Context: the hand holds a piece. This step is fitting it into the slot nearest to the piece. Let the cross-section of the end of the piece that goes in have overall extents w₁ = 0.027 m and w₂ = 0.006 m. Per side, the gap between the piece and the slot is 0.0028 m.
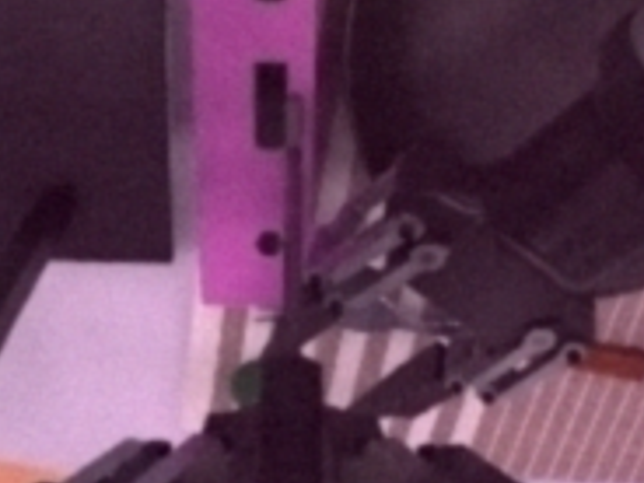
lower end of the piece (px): [294, 119]
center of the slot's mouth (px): [270, 107]
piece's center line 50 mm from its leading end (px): [293, 235]
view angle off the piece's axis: 45.6°
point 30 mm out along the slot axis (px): [267, 134]

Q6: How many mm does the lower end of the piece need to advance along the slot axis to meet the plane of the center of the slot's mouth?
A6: Can't tell exactly from this far: about 0 to 24 mm. A closer look would help.
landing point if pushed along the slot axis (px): [294, 112]

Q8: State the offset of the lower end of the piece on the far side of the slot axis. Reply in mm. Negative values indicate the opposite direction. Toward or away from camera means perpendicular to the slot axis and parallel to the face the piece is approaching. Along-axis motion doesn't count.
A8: 1.5

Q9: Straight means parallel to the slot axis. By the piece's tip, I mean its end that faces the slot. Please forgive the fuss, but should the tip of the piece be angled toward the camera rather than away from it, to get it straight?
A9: No

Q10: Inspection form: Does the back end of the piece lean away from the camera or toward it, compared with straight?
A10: The back end leans 27.3° away from the camera.
